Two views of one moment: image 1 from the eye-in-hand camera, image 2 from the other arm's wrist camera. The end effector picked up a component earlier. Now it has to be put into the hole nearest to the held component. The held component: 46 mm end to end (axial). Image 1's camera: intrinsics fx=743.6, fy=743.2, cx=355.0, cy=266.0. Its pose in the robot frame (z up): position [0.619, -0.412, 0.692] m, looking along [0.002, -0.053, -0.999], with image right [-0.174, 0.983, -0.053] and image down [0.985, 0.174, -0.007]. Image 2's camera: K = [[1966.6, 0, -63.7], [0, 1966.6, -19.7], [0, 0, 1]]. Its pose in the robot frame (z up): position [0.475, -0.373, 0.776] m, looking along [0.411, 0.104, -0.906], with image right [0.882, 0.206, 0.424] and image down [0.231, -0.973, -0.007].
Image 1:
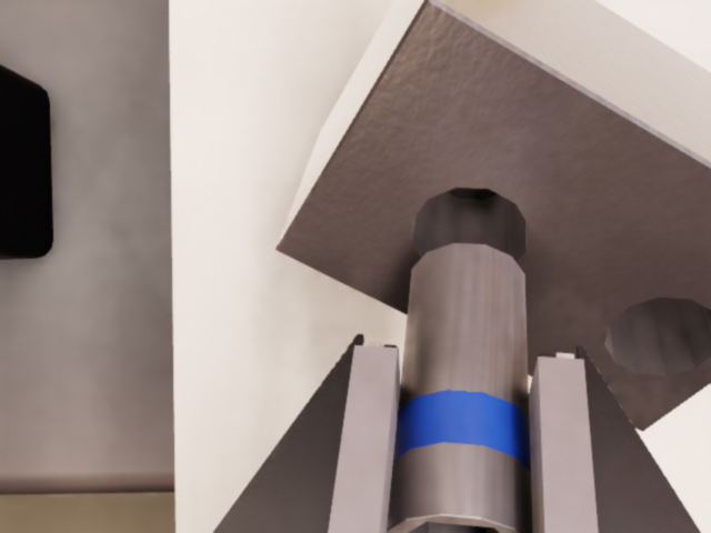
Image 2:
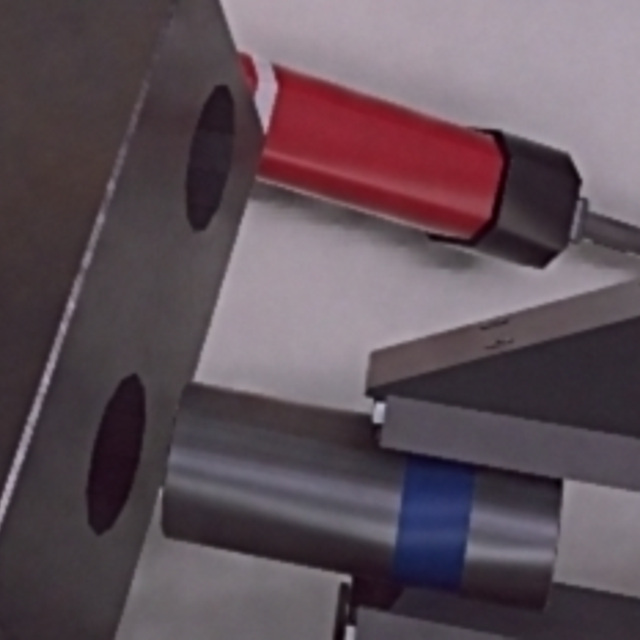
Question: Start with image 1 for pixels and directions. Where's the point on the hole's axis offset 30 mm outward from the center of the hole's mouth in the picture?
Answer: (461,361)
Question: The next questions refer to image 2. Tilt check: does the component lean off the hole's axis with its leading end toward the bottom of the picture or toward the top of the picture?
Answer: Down
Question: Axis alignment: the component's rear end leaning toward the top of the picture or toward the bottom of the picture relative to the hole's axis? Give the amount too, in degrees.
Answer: Up, 4°
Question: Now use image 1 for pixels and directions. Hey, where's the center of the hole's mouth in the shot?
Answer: (469,236)
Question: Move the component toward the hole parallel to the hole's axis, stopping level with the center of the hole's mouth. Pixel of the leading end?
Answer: (468,257)
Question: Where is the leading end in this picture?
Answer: (467,279)
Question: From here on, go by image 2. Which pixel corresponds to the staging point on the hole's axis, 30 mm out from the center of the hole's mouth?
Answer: (352,516)
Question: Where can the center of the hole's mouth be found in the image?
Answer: (117,454)
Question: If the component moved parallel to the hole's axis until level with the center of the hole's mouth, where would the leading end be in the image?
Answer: (129,446)
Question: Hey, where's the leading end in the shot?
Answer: (175,458)
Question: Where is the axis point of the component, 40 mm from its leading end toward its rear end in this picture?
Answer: (501,521)
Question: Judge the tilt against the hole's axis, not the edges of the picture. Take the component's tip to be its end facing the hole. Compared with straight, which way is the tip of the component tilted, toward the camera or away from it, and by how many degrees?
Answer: Toward the camera, 9°
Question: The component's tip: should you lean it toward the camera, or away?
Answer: away
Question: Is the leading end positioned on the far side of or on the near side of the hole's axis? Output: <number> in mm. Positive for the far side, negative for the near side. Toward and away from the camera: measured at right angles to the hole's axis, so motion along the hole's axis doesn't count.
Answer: +4.5
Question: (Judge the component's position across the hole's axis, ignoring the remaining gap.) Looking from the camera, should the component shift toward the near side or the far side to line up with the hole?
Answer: Near side
